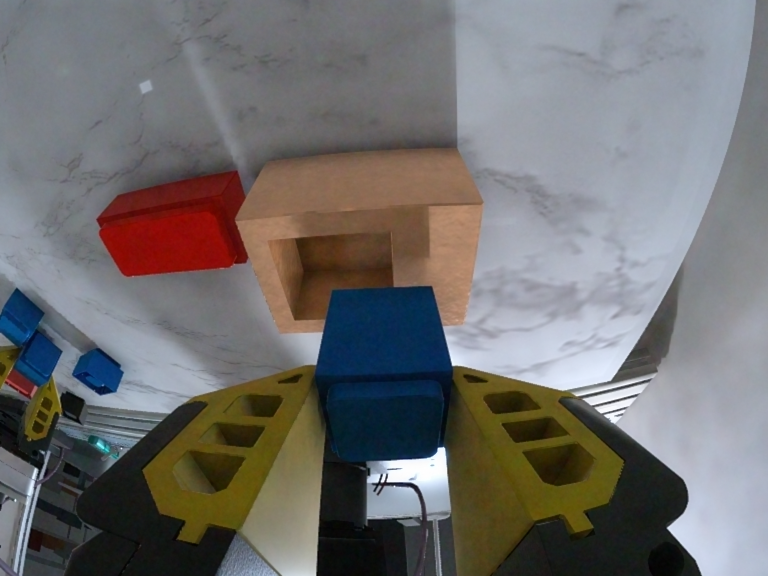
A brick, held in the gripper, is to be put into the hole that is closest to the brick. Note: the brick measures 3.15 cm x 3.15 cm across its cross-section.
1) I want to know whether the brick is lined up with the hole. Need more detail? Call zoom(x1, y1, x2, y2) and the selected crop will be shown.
zoom(130, 176, 530, 576)
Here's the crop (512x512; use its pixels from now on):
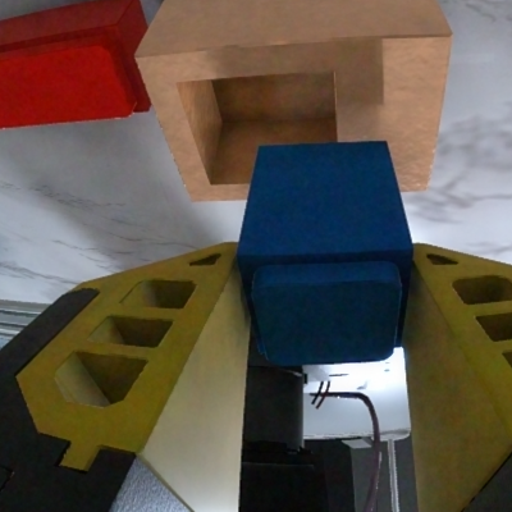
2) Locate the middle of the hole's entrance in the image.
(264, 135)
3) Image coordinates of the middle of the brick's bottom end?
(325, 194)
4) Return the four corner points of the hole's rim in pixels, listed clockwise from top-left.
(175, 82), (335, 70), (340, 179), (210, 185)
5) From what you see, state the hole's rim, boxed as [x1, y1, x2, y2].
[175, 70, 340, 185]
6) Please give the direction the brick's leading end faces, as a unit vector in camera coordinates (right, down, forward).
[-0.01, -0.50, 0.86]
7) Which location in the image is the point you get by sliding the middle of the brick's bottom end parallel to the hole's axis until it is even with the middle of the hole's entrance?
(324, 174)
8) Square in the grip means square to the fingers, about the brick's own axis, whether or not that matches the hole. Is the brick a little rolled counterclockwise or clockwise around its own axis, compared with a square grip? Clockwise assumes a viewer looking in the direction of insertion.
counterclockwise
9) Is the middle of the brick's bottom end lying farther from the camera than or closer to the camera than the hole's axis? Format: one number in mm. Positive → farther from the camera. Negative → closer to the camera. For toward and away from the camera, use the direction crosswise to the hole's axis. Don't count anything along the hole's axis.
14
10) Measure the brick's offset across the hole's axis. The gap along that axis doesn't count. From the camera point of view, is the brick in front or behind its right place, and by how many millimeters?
Behind, 14 mm
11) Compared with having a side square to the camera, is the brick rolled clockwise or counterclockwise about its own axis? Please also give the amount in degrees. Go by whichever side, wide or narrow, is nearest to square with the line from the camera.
counterclockwise, 1°
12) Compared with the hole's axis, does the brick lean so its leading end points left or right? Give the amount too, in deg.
right, 1°
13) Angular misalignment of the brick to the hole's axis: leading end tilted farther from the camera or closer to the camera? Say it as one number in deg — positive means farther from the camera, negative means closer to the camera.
15
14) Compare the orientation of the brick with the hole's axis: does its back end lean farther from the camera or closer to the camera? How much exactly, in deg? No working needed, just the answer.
closer, 15°
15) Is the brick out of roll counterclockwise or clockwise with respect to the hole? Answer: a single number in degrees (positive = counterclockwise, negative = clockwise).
-1
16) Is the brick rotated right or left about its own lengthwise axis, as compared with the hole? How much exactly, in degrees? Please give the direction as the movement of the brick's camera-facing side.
right, 1°
